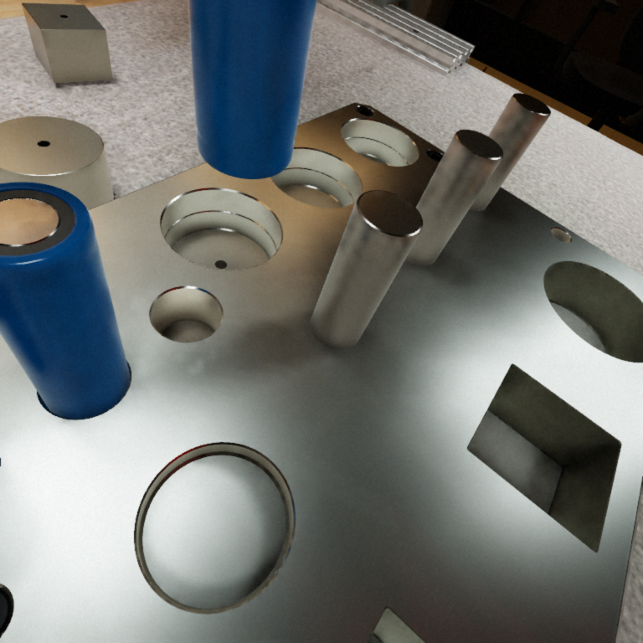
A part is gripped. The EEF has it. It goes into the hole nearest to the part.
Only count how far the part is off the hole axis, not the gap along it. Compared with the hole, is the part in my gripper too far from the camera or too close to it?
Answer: It's too far from the camera.
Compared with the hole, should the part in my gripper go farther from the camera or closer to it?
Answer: It should go closer to the camera.
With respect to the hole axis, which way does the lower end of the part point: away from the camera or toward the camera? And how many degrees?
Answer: 3.3° away
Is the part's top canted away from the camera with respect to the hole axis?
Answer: no
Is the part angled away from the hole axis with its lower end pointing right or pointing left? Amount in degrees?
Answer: 3.0° right
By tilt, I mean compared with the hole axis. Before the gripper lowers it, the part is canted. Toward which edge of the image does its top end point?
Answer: Left
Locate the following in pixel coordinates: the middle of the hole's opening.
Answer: (187, 313)
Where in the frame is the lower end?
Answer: (245, 150)
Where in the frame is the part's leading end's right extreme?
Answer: (291, 155)
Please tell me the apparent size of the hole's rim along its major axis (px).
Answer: 71
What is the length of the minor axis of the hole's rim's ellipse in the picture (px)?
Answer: 53
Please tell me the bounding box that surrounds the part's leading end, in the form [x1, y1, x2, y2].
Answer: [196, 122, 291, 181]
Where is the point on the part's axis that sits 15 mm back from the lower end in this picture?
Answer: (249, 69)
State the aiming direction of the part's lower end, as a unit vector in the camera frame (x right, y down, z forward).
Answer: [-0.19, 0.54, 0.82]
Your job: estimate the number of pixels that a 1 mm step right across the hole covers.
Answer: 3.8
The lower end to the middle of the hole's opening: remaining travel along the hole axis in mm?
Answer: 49.1 mm
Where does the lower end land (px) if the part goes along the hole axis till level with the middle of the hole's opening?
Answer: (229, 306)
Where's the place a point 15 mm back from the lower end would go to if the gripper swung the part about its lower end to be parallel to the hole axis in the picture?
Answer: (254, 68)
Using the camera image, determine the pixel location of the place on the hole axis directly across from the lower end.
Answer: (183, 150)
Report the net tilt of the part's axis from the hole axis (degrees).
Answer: 4.5
